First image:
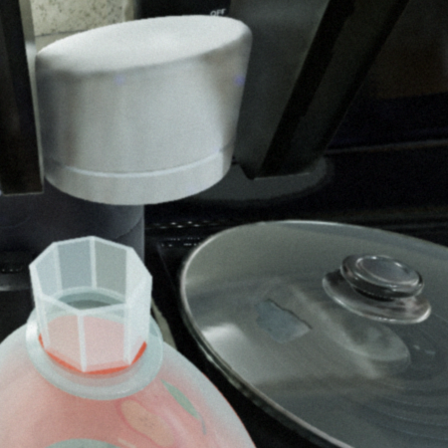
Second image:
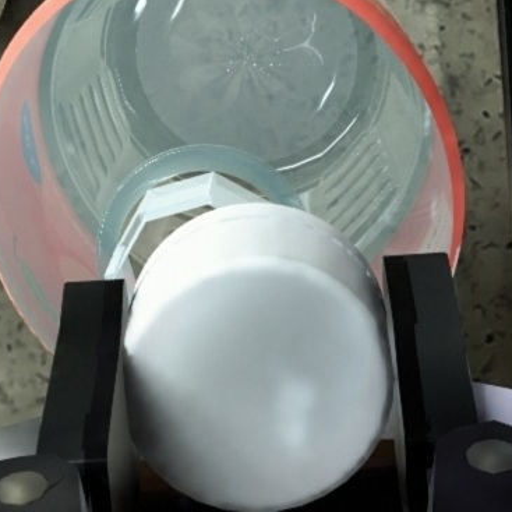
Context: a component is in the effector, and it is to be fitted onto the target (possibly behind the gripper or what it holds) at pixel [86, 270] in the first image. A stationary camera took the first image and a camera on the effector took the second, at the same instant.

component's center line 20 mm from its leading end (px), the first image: (127, 41)
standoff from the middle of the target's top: 25.9 mm
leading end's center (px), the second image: (257, 325)
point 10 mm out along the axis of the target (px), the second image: (195, 305)
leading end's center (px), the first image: (127, 156)
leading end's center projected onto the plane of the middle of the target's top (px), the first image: (126, 266)
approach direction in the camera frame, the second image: [0.01, -0.14, 0.99]
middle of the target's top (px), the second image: (199, 286)
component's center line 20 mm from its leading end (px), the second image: (253, 387)
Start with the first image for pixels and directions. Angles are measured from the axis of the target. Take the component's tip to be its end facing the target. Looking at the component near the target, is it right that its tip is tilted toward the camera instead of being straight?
No
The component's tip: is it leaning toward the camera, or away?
away
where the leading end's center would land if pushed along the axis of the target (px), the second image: (259, 275)
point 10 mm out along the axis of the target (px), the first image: (84, 233)
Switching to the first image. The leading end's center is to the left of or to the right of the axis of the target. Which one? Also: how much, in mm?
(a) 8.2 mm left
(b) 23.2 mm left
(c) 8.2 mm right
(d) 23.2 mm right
c
